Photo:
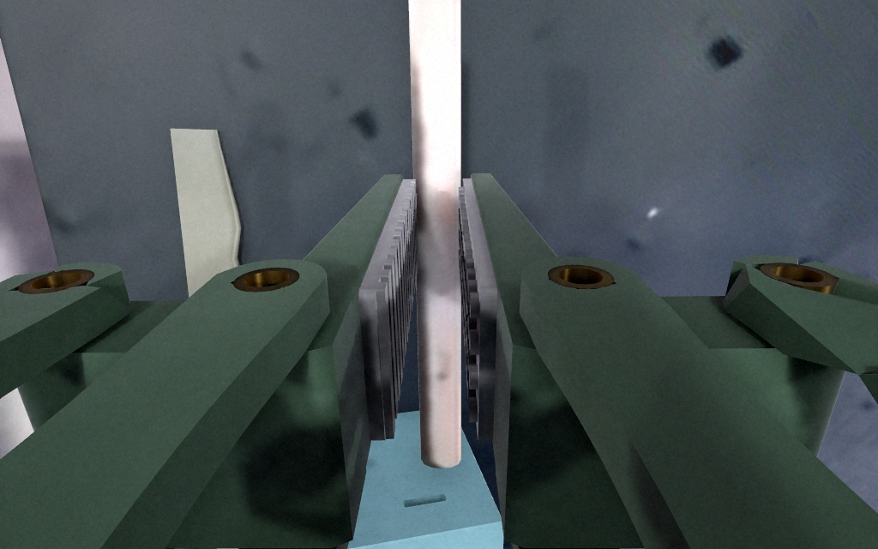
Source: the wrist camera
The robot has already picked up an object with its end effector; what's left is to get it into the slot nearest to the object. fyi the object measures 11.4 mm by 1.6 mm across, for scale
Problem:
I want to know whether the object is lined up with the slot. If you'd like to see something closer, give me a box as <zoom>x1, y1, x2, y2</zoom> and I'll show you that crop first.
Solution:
<zoom>320, 289, 580, 549</zoom>
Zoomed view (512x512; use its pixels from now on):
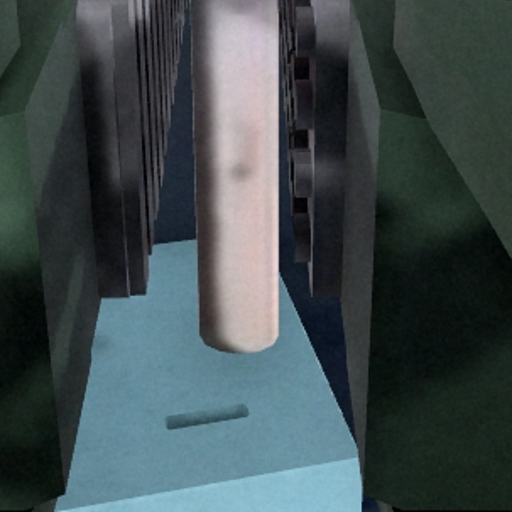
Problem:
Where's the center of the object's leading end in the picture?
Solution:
(239, 351)
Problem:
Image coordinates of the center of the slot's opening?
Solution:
(206, 416)
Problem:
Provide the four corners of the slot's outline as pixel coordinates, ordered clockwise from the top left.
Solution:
(163, 416), (246, 403), (250, 416), (166, 430)
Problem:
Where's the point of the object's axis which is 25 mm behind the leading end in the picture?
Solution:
(237, 195)
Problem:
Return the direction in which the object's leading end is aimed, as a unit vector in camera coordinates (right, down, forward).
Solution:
[0.01, 0.96, 0.28]
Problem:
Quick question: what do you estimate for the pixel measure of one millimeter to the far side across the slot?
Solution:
4.8
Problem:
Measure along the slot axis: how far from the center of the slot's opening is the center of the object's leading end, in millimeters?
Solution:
12.9 mm
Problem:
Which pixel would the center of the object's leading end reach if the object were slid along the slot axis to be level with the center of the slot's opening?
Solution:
(239, 425)
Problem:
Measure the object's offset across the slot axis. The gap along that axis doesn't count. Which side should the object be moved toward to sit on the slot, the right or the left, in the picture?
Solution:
left
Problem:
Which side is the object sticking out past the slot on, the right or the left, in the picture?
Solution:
right
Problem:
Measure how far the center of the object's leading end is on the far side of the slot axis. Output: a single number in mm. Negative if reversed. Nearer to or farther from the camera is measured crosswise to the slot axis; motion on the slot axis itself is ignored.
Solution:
-1.9
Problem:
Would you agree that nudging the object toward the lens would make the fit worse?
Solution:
Yes
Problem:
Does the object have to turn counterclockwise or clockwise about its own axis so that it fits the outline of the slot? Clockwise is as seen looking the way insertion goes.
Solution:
Counterclockwise
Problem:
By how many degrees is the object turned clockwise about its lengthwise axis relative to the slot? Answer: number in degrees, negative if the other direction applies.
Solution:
14
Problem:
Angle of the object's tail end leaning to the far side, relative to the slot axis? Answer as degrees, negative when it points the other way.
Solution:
1
